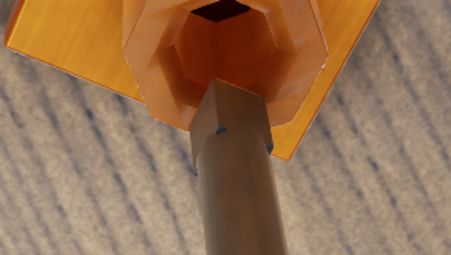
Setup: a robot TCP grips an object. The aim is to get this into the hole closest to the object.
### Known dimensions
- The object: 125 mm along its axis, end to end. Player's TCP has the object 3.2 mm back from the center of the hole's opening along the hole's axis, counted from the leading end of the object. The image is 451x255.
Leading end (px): [225, 103]
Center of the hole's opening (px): [226, 54]
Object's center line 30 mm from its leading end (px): [242, 219]
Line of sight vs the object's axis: 27.7°
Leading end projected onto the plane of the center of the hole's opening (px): [224, 92]
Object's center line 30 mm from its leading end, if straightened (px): [236, 218]

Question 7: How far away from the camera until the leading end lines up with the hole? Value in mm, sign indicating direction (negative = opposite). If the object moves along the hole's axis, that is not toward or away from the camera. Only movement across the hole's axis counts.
-6

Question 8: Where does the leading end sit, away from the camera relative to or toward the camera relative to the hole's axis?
Away
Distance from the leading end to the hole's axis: 6 mm
